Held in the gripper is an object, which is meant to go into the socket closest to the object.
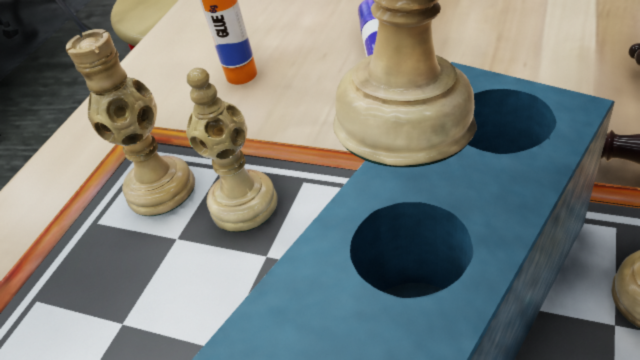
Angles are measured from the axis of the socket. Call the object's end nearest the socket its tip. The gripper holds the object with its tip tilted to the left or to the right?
The tip is tilted to the left.

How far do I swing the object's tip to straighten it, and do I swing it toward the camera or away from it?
6°, away from the camera

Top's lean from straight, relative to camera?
6° away from the camera.

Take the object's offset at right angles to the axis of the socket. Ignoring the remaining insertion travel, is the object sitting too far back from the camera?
Yes.
